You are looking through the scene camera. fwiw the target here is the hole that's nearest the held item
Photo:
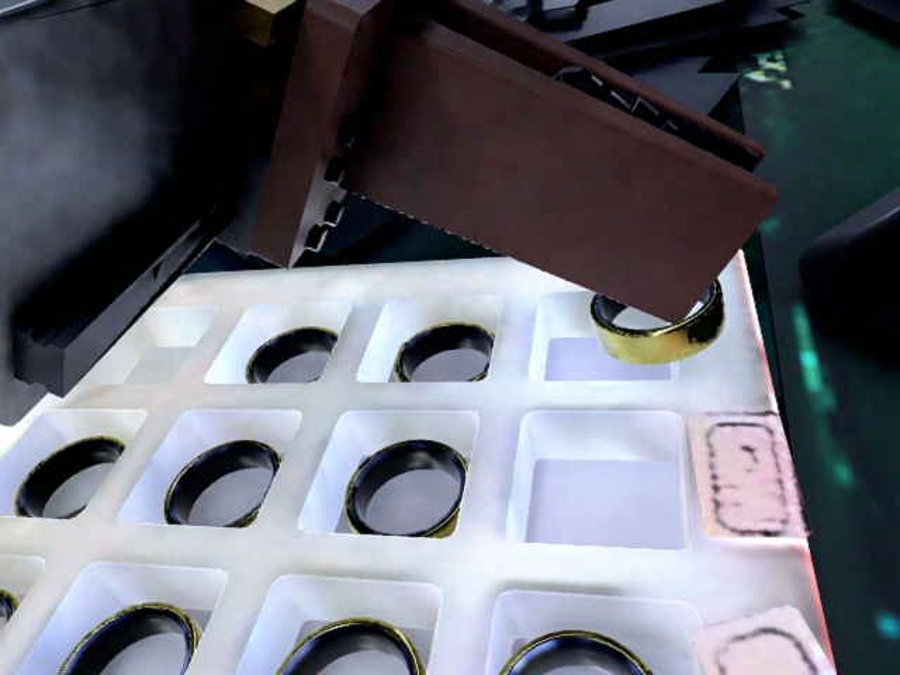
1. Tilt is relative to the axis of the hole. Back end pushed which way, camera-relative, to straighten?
Toward the camera.
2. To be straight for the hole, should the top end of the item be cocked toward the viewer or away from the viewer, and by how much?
Toward the viewer, 4°
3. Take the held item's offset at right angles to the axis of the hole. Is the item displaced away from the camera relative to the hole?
No
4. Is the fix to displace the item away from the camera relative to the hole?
Yes
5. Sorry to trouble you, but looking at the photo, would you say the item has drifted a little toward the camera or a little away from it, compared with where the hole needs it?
toward
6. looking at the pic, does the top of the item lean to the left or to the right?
left
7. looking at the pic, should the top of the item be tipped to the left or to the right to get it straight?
right
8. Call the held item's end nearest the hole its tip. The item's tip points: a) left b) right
b
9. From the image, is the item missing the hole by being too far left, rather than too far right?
No
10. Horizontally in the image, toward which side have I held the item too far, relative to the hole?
The right.
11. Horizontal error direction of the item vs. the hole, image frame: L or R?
R
